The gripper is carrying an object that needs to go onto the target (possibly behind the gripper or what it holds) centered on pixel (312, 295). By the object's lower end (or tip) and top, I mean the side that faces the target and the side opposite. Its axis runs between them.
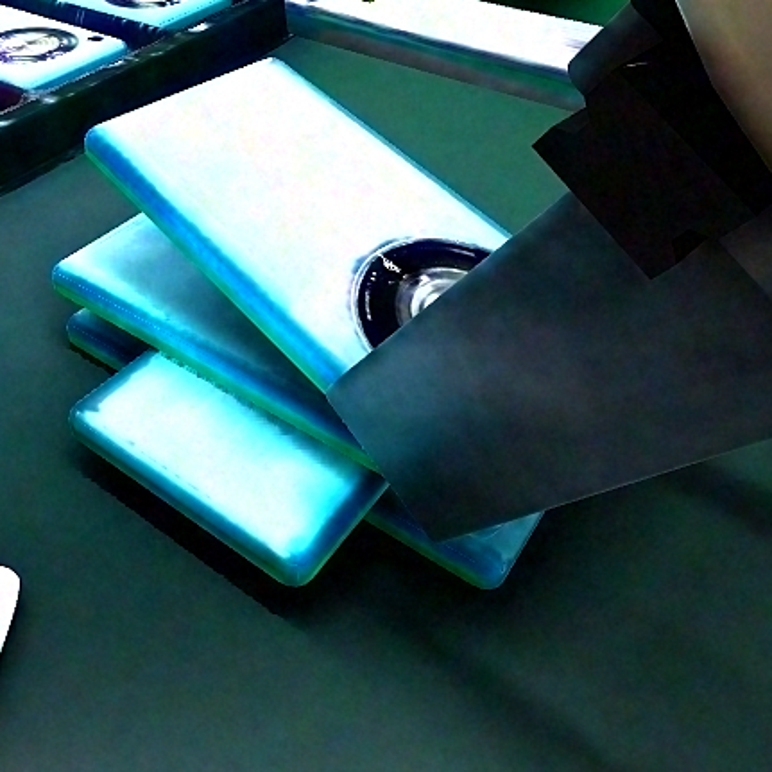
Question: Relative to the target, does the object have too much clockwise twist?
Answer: Yes.
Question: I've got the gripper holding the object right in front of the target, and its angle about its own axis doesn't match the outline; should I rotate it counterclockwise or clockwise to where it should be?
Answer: Rotate it 10° counterclockwise.
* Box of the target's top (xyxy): [49, 170, 609, 505]
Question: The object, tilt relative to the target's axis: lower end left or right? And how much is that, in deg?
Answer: Left, 10°
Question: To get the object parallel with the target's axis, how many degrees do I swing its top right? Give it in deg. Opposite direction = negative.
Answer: -10
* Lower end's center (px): [348, 255]
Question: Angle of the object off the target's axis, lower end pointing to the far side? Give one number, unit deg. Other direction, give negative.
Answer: 11
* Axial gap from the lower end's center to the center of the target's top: 14 mm
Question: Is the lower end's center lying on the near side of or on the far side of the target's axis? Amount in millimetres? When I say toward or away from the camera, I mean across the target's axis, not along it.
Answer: Near side, 4 mm
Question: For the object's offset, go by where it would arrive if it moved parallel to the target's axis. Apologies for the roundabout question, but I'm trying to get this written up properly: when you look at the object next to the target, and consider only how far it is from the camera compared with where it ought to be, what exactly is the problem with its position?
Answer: It's too close to the camera
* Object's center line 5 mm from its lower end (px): [355, 237]
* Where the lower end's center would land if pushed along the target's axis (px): [342, 311]
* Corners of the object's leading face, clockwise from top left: [77, 151], [269, 73], [659, 374], [477, 552]
